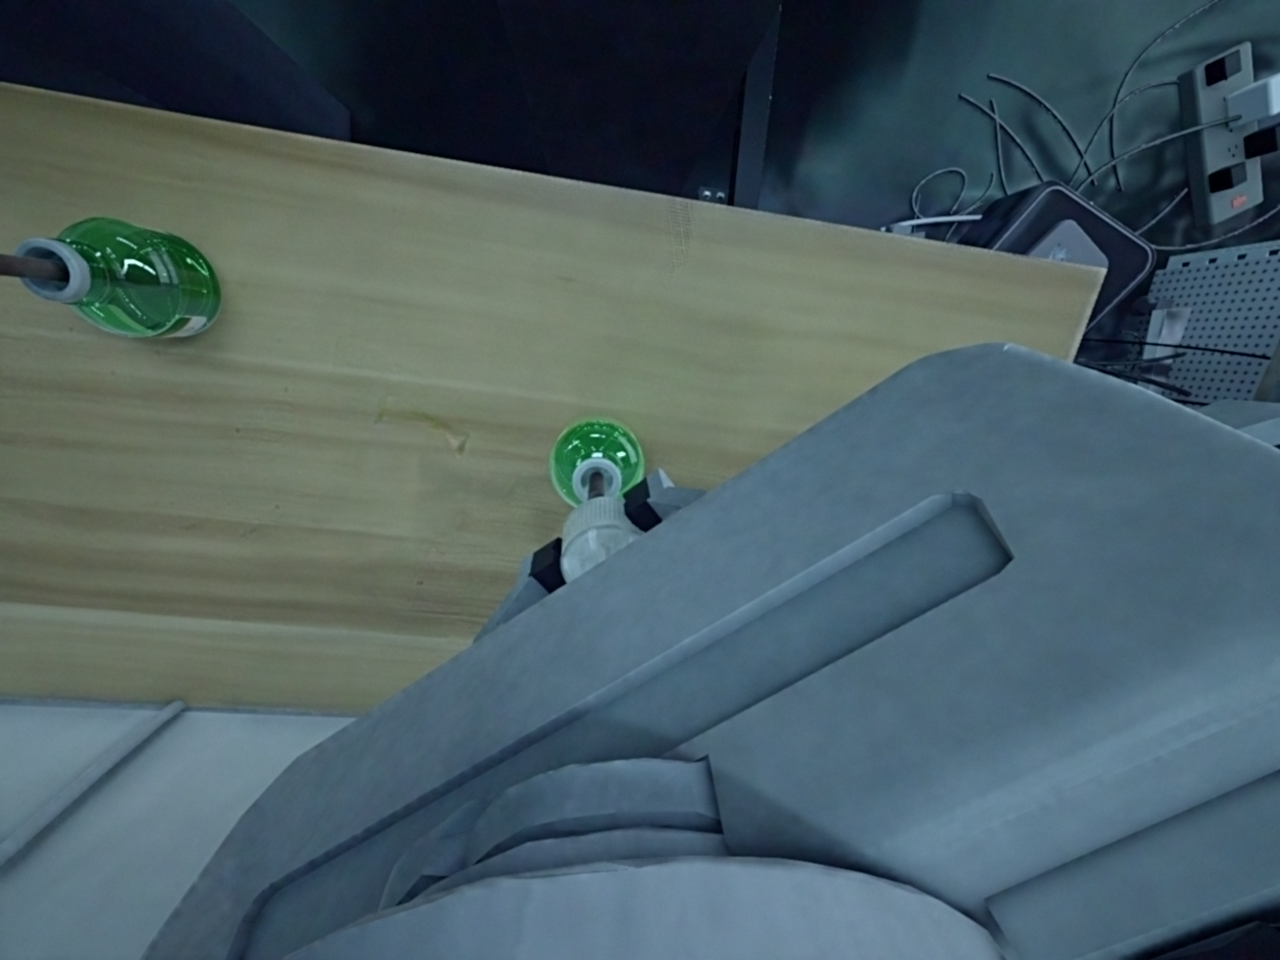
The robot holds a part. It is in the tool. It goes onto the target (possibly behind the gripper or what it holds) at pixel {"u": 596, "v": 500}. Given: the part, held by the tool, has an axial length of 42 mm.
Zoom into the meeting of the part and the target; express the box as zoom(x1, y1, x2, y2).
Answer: zoom(560, 470, 700, 610)
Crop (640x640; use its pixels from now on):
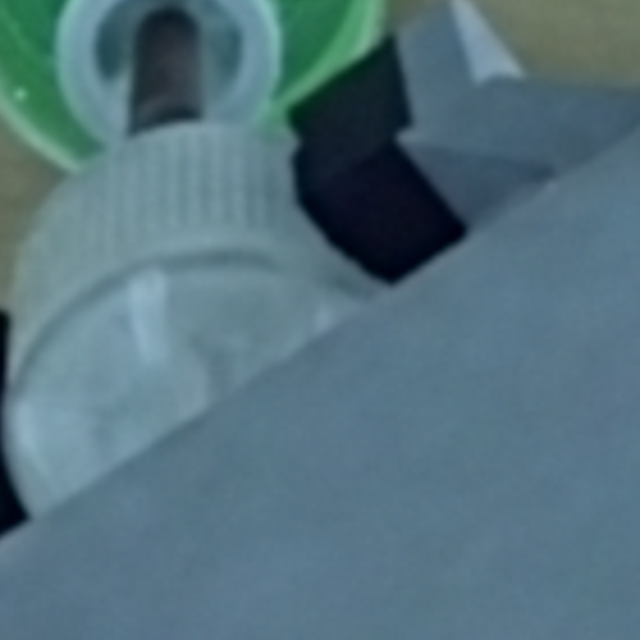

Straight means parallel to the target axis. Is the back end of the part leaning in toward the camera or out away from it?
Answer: away

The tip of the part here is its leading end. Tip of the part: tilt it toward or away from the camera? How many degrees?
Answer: Away, 9.1°

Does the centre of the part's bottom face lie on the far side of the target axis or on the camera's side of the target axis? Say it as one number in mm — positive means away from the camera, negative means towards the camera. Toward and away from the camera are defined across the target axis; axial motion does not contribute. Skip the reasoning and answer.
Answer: 2.9

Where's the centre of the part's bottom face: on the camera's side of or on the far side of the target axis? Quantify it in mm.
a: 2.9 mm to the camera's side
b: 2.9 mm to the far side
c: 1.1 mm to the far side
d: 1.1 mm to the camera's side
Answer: b

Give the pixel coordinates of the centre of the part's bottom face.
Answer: (213, 295)

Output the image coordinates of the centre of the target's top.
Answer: (166, 139)

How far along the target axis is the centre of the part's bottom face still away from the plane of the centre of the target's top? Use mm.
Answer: 27.5 mm

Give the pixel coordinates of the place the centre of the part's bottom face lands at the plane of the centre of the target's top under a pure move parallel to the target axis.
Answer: (210, 172)

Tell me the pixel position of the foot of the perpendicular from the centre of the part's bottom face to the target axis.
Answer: (162, 258)

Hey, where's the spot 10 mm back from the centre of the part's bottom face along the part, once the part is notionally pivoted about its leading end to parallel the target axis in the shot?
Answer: (215, 350)
